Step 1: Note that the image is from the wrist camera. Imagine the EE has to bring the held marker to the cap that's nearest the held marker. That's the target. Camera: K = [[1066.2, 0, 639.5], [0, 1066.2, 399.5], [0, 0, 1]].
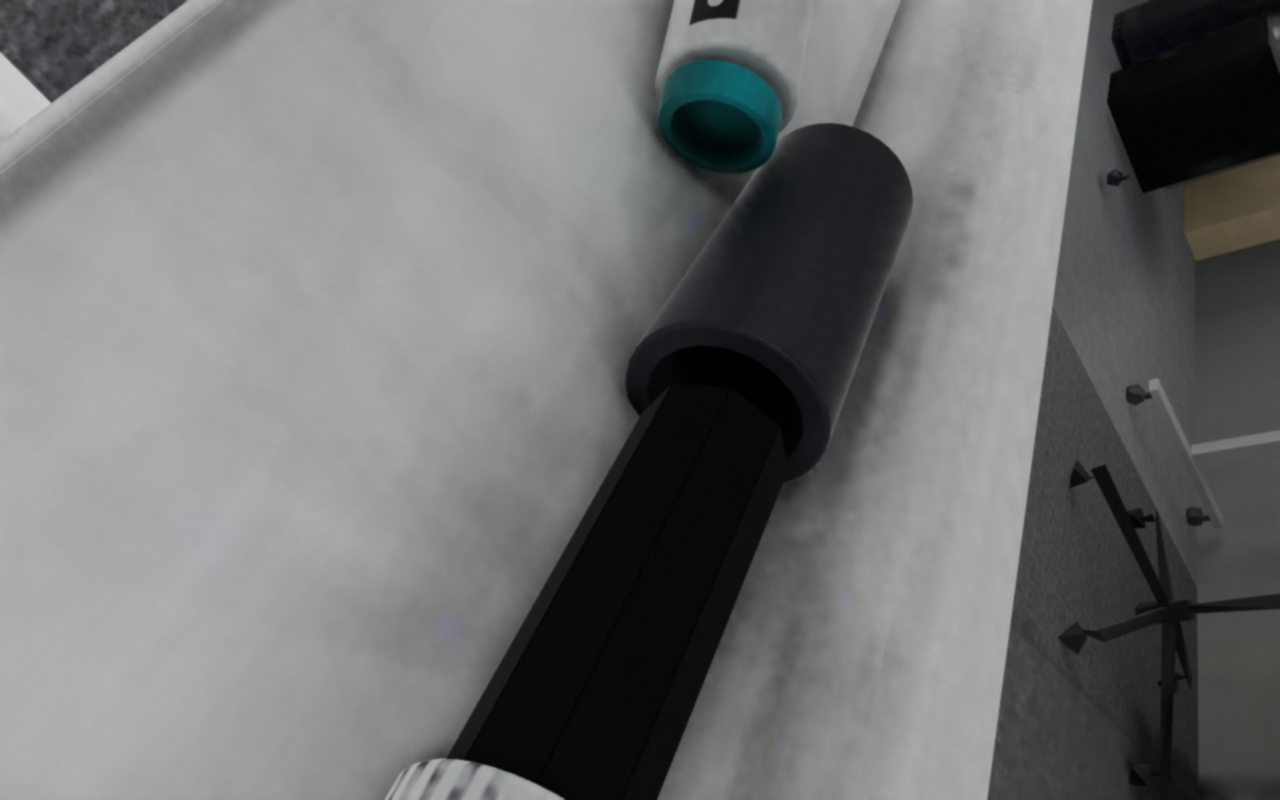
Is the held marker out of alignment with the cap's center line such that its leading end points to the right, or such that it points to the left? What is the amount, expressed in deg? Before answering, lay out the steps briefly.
Leading end at (714, 442)
30 mm back along its center line: (575, 728)
If it were straight, that would be at (569, 726)
The difference has a component of 6.2 px to the right
At about 14.49 px/mm, that's 6.2 / 14.49 = 0.4 mm
Its rear end leans asin(0.4 / 30) = 1° that way, so its leading end points to the left
Final answer: 1° left
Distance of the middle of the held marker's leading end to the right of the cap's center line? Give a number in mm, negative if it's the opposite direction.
+0.5
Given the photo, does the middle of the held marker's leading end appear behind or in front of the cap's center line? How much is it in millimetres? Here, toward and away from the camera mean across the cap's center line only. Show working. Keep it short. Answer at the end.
Leading end at (714, 442), cap at (724, 408)
Gap along the axis ≈ 5.8 mm
Pushed straight in, it lands at (735, 400)
Its miss has a component of 12.0 px toward the viewer
Scale that way ≈ 7.58 px/mm
Offset = 12.0 / 7.58 = 1.6 mm
Final answer: 1.6 mm in front
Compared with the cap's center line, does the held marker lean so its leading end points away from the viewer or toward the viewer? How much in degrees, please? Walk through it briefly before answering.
If it were straight, the held marker would be seen about 48° from end-on
It's seen about 47° from end-on
Its rear end leans 48 - 47 = 1° toward the viewer, so its leading end points away from the viewer
Final answer: 1° away
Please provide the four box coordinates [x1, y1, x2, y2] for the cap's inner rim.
[649, 343, 803, 469]
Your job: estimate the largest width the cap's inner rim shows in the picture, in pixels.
164
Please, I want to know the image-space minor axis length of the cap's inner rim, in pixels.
114
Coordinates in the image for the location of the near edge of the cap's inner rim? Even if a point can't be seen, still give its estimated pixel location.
(752, 354)
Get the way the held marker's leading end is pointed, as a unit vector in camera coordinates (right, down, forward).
[0.37, -0.63, 0.68]
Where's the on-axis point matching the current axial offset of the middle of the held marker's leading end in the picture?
(703, 450)
